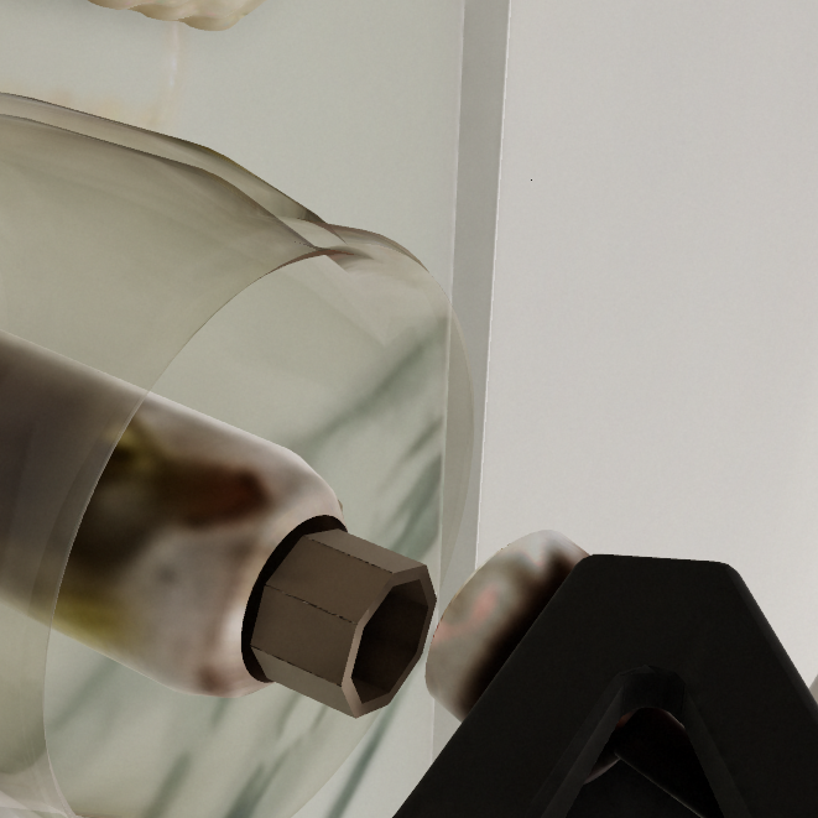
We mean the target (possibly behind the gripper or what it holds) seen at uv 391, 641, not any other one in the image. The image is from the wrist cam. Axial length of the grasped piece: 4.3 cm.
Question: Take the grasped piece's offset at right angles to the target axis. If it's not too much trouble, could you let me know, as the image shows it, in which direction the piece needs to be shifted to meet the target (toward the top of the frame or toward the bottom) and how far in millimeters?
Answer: Toward the bottom of the frame, 6.4 mm
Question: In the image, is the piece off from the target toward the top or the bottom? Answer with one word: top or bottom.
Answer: top
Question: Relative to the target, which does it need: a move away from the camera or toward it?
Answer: toward
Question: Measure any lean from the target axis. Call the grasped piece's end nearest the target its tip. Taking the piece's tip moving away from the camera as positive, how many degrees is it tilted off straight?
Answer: 5°
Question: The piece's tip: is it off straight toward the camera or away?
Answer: Away, by 5°.
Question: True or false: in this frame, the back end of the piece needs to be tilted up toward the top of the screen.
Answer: True
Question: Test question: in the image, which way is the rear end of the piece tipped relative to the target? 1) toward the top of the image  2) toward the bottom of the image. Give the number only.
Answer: 2
